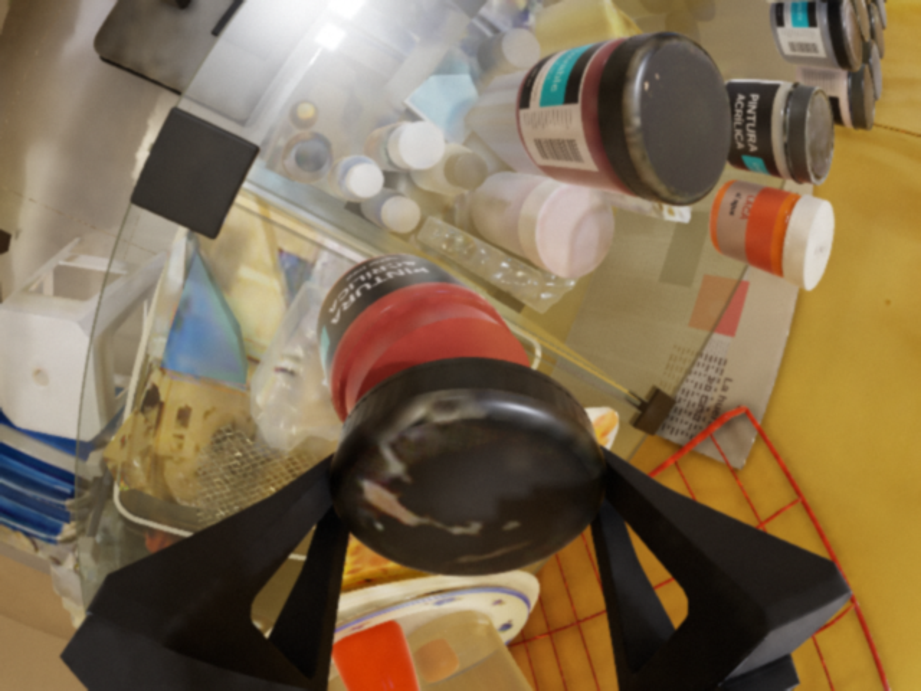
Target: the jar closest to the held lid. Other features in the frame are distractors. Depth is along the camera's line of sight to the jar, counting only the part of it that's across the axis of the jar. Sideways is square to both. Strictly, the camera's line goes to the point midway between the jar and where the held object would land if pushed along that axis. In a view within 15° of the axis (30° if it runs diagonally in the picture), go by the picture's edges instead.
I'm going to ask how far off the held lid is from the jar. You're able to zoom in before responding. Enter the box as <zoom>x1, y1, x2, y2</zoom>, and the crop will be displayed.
<zoom>200, 211, 680, 691</zoom>
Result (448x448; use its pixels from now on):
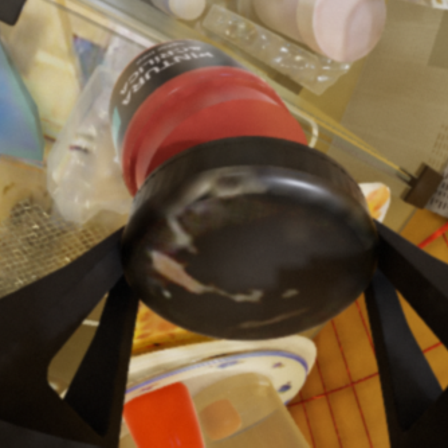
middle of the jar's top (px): (232, 183)
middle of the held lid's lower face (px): (249, 241)
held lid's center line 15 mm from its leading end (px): (250, 282)
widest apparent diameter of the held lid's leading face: 239 px
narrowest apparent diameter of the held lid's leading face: 172 px
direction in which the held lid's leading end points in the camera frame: [0.00, -0.47, 0.88]
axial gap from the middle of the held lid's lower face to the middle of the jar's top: 26.2 mm
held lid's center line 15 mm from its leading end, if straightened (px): (273, 277)
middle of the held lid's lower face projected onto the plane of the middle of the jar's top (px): (216, 191)
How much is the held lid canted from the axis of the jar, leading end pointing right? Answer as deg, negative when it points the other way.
22
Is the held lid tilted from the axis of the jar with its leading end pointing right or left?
right
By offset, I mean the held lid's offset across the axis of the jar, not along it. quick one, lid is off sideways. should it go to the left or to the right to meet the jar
to the right
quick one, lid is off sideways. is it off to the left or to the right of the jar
to the left
